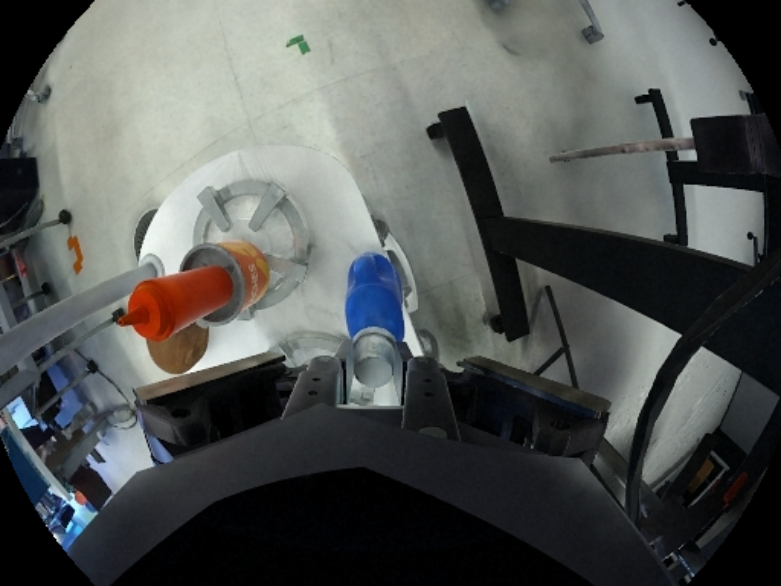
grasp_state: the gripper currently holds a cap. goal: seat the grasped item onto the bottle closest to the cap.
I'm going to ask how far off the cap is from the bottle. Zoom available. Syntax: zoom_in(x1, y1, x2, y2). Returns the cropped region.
zoom_in(280, 240, 440, 400)
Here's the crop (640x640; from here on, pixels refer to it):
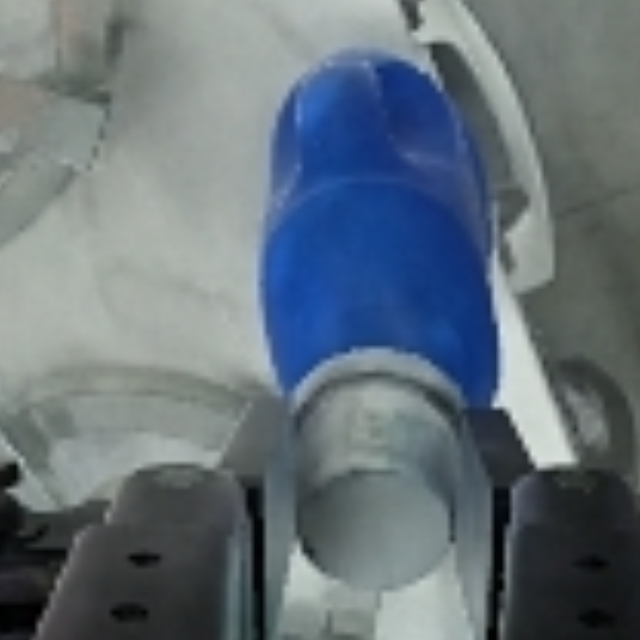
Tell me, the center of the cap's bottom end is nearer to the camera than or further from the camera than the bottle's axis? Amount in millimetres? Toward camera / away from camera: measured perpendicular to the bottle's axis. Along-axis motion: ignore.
Further, 0.2 mm
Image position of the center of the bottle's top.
(377, 357)
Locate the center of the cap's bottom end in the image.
(377, 428)
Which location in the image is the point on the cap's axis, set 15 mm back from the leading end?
(375, 490)
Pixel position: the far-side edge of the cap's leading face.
(378, 503)
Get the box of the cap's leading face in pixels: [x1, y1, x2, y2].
[285, 347, 470, 503]
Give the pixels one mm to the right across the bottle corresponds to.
6.4
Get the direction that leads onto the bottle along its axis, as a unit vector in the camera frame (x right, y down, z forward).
[-0.05, -0.29, 0.95]
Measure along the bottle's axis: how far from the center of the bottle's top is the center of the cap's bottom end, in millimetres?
23.4 mm
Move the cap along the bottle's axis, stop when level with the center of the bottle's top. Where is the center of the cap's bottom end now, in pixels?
(377, 359)
